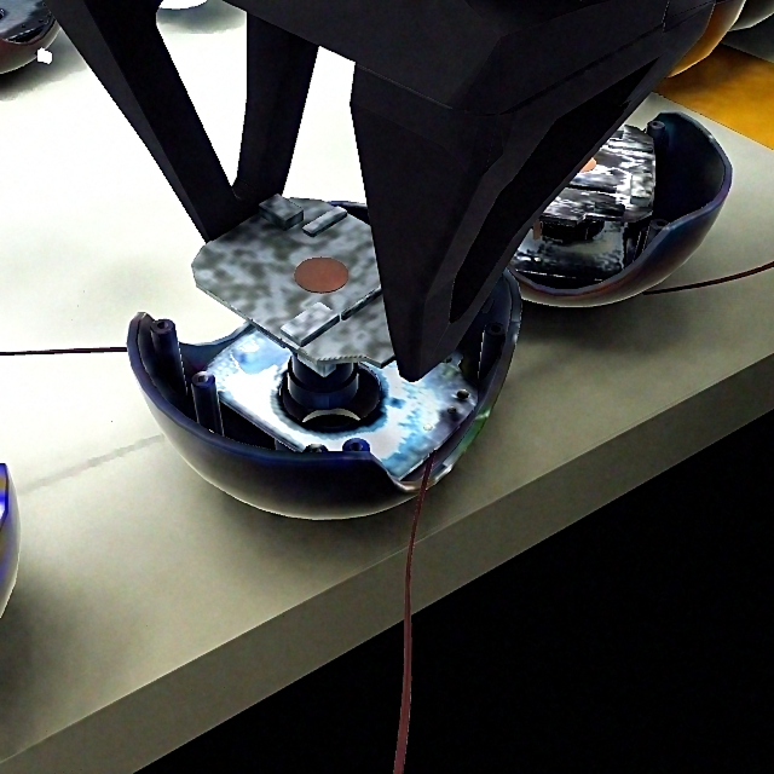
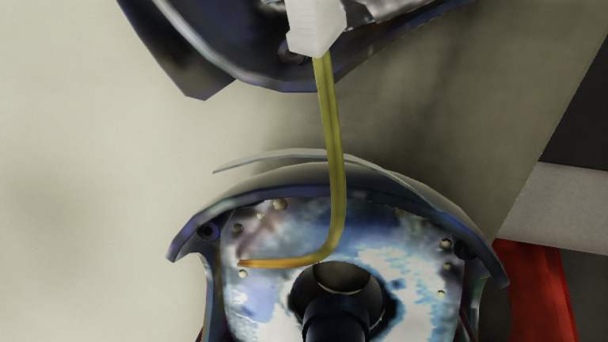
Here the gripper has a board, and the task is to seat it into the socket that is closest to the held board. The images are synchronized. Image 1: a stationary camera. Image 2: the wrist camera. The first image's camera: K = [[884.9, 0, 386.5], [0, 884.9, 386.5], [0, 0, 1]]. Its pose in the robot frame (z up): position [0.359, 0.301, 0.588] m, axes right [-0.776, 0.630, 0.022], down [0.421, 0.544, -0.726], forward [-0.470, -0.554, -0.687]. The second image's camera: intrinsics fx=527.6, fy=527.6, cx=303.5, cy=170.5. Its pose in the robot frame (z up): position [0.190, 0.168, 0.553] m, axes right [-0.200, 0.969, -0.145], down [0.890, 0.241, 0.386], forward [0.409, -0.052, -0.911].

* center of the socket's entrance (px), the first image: x=330, y=389
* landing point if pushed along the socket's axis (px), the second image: x=337, y=310
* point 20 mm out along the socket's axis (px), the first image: x=328, y=324
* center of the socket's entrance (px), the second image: x=337, y=301
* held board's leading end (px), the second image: x=336, y=318
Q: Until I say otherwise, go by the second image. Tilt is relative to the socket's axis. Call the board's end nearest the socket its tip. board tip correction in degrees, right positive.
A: 4
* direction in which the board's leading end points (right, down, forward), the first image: [-0.04, 0.68, 0.74]
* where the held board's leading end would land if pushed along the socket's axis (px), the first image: x=323, y=395
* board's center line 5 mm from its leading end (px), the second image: x=335, y=332
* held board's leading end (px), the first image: x=323, y=385
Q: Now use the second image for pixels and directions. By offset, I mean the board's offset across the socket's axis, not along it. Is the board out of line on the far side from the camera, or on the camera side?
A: On the far side from the camera, 2.5 mm.
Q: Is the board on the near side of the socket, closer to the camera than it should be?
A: No
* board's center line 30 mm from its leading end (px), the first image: x=321, y=287
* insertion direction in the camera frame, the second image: [0.14, -0.39, 0.91]
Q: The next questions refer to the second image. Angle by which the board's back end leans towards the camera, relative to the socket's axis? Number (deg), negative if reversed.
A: -2
